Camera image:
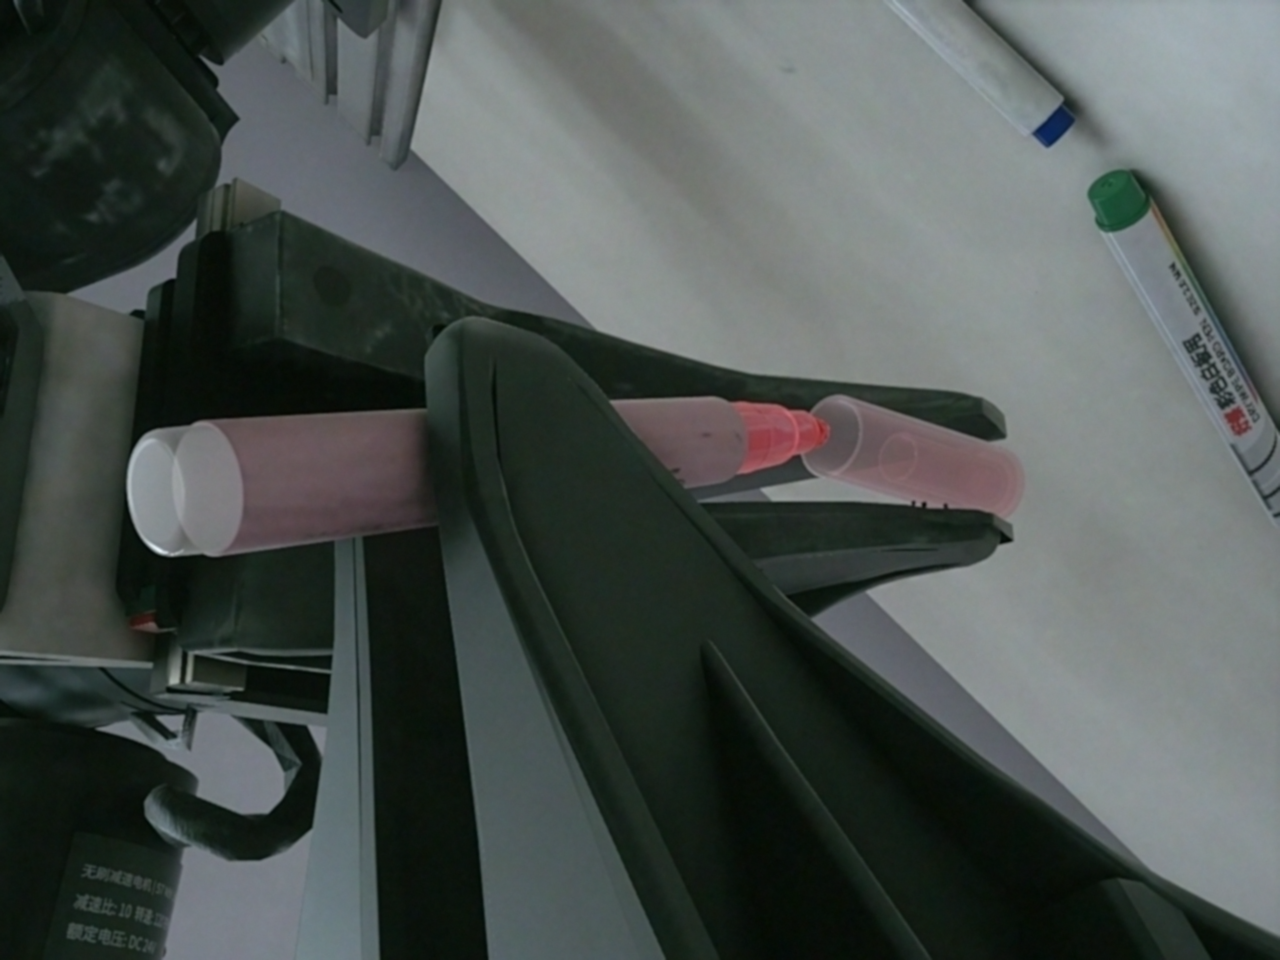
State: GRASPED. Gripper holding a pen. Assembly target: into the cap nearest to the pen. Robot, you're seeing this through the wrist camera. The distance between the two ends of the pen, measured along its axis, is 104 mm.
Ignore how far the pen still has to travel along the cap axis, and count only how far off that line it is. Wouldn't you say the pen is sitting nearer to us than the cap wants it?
Yes
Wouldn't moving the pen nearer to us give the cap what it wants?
No
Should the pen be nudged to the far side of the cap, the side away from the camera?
Yes
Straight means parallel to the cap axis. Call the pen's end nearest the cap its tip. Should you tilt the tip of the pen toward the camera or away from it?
toward
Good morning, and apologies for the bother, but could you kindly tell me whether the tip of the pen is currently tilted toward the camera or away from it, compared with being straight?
Away
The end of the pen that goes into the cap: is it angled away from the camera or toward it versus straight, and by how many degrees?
Away from the camera, 13°
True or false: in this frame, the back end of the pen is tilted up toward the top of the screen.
False
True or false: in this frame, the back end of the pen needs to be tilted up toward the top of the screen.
True
